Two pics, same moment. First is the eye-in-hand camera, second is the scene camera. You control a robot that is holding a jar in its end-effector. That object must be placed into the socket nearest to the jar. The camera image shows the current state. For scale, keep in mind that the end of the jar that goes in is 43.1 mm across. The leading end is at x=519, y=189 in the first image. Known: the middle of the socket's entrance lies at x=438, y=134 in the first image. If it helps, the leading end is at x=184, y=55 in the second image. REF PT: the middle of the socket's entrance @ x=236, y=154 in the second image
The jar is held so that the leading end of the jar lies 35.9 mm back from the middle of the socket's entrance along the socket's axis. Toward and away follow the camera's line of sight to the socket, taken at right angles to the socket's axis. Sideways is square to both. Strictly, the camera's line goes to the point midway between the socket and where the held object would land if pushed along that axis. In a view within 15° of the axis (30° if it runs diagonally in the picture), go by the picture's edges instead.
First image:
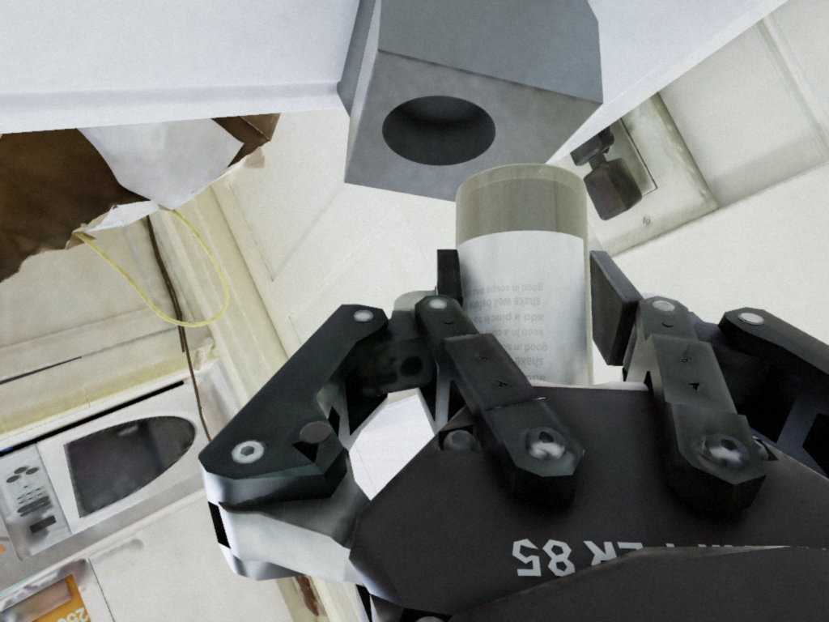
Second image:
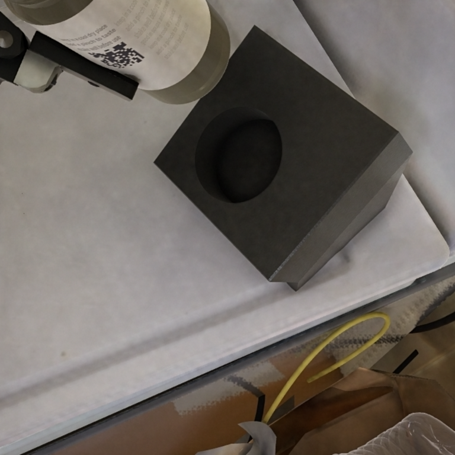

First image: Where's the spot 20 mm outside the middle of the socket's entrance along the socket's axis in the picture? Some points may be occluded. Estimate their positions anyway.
x=436, y=178
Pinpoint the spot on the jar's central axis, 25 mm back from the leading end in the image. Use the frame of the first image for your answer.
x=520, y=260
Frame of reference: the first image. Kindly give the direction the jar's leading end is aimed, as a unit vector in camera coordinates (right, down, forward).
[0.02, -0.98, 0.17]
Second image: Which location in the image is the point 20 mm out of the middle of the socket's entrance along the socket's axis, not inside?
x=215, y=144
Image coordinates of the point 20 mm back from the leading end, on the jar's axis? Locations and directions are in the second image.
x=161, y=36
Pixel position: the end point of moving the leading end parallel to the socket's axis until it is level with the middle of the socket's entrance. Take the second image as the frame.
x=225, y=84
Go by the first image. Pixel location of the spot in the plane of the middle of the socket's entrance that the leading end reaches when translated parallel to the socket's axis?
x=518, y=100
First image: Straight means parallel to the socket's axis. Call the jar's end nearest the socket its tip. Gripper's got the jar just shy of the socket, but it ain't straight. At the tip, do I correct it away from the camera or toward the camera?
Away
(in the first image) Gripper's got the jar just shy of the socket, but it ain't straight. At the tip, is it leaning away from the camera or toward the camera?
Toward
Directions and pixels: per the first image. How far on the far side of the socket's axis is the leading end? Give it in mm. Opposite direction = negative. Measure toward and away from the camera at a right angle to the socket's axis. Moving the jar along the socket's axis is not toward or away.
-19
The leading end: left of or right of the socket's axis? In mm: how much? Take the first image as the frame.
30 mm right
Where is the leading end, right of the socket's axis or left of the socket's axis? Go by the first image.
Right
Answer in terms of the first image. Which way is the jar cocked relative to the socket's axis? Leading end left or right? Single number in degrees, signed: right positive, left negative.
-0.7
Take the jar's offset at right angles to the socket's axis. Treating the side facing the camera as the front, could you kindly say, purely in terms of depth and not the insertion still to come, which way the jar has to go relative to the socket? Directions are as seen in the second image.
Toward the front
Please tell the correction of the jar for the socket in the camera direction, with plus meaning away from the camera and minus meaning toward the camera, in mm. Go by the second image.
-25 mm
